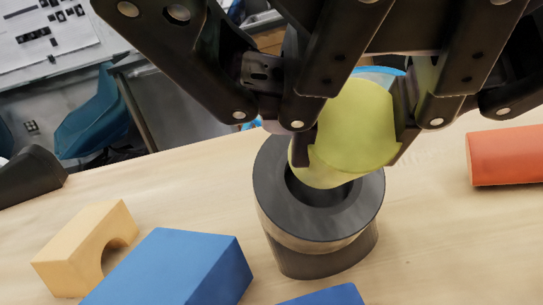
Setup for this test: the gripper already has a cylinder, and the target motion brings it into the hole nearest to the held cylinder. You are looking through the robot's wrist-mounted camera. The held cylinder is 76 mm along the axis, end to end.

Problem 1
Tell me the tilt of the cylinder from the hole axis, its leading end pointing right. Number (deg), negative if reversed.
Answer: -6
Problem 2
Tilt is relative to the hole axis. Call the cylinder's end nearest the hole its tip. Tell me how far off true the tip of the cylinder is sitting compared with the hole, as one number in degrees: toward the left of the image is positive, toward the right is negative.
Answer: 6°
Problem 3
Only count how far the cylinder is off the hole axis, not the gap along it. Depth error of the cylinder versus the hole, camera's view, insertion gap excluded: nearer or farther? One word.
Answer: farther
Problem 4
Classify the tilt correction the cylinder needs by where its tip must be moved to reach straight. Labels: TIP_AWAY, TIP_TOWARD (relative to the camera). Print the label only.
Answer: TIP_TOWARD
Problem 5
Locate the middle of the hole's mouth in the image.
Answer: [319, 175]
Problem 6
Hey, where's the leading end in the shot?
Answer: [322, 155]
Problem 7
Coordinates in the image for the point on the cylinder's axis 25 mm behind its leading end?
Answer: [329, 147]
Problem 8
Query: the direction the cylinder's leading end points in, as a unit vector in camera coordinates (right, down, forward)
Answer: [-0.03, 0.18, 0.98]
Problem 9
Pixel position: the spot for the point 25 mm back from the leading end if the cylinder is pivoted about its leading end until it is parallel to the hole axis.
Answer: [328, 135]
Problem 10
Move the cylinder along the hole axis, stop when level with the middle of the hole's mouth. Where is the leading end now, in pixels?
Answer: [319, 163]
